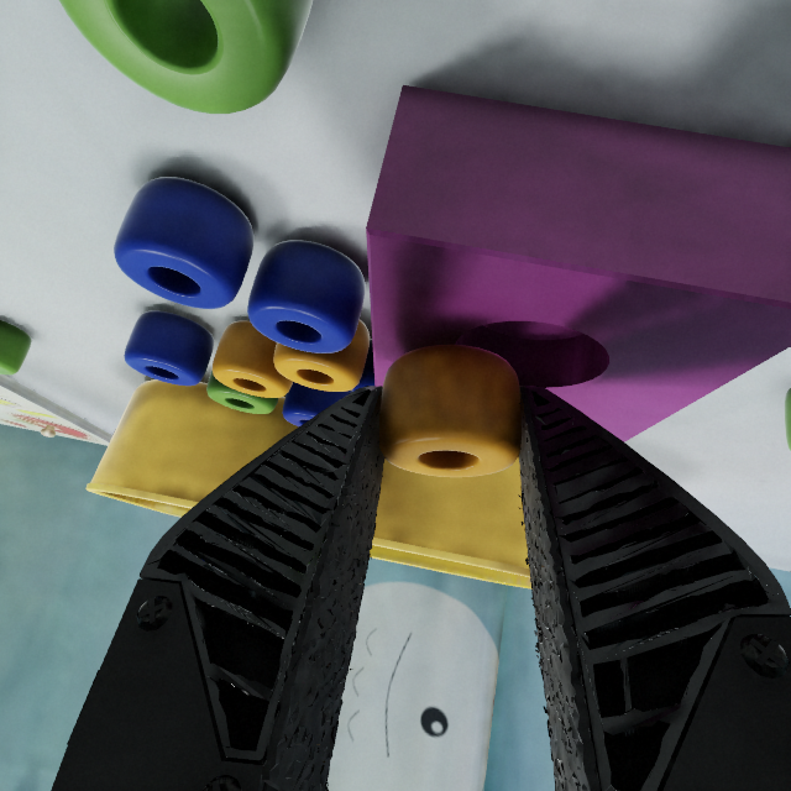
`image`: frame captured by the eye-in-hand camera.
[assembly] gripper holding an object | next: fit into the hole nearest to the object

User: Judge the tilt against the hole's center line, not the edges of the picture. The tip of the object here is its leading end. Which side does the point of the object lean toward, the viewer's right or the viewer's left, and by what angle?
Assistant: The viewer's left, 7.7°

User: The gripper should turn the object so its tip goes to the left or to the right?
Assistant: So the tip goes to the right.

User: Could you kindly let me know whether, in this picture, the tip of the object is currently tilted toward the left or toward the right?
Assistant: The tip is tilted toward the left.

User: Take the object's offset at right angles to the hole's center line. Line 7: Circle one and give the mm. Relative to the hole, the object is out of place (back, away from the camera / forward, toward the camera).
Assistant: Back, away from the camera, 7 mm

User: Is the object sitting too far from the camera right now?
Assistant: Yes

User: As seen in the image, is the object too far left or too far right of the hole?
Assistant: Too far left

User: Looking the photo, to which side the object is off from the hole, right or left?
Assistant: Left

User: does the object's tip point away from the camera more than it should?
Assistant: yes

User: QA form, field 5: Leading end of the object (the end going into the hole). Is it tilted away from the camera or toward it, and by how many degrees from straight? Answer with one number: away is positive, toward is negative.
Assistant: 4.3°
